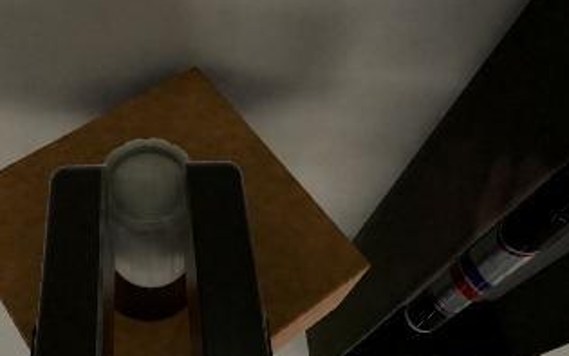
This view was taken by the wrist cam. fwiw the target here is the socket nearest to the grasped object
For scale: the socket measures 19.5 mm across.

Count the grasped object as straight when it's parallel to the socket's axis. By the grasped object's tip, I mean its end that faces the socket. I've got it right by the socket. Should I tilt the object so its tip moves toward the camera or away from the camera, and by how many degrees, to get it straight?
Tip toward the camera, 6°

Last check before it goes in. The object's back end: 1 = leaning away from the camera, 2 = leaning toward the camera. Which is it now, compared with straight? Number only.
2

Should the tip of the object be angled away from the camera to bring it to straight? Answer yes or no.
no
